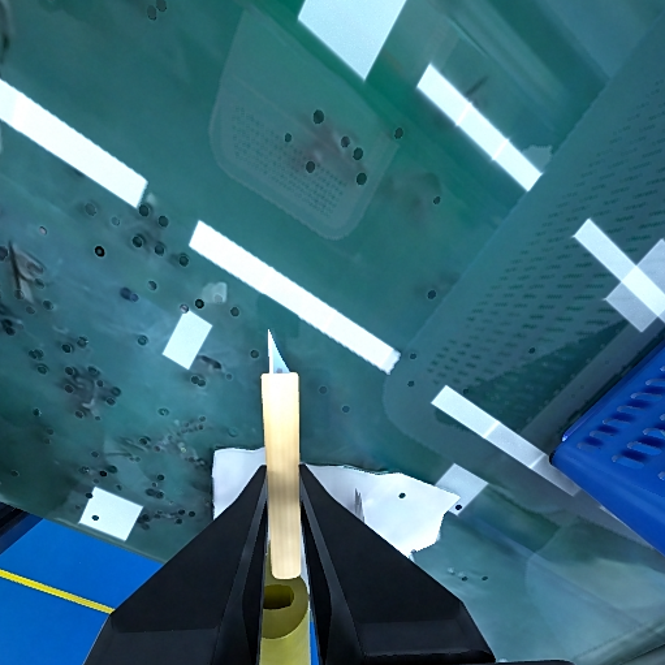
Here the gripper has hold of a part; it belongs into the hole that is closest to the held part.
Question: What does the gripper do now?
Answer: Swing the part's tail end 5° to the near side, pivoting on its leading end. Shift the part 7 mm left and 2 mm to the near side. Then push it straight in.
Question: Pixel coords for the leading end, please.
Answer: [286, 574]
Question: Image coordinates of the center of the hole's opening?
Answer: [274, 596]
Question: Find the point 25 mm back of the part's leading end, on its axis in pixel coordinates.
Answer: [285, 533]
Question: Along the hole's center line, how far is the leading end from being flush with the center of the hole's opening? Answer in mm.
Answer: 12 mm
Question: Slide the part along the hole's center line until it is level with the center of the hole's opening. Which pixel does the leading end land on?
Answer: [287, 590]
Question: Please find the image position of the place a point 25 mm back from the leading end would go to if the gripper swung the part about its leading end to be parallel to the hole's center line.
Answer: [284, 536]
